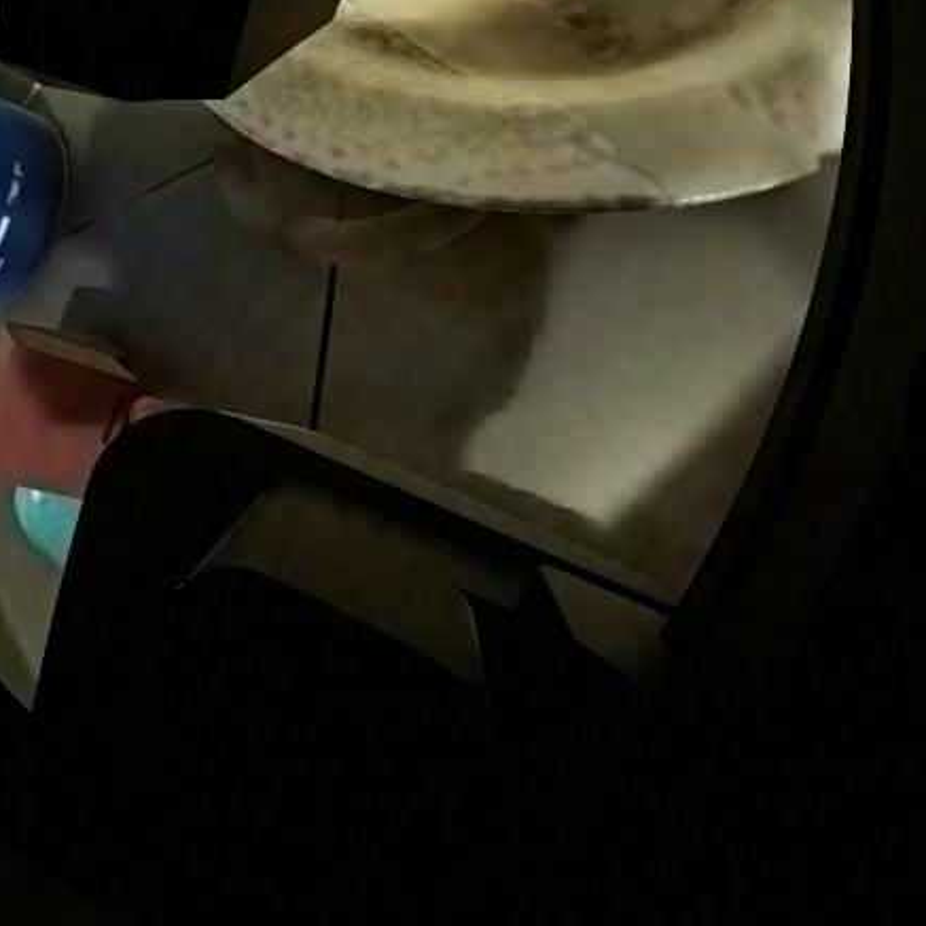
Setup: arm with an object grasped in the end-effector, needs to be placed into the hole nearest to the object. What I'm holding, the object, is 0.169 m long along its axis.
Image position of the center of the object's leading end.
(132, 408)

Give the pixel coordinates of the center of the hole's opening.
(112, 420)

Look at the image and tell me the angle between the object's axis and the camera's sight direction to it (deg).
36

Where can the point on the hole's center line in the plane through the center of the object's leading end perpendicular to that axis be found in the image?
(119, 430)

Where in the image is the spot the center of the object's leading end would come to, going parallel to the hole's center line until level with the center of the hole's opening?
(124, 399)

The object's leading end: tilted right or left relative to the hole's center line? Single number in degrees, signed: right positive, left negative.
-7

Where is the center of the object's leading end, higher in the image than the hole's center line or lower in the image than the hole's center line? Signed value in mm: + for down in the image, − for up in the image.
-6.0
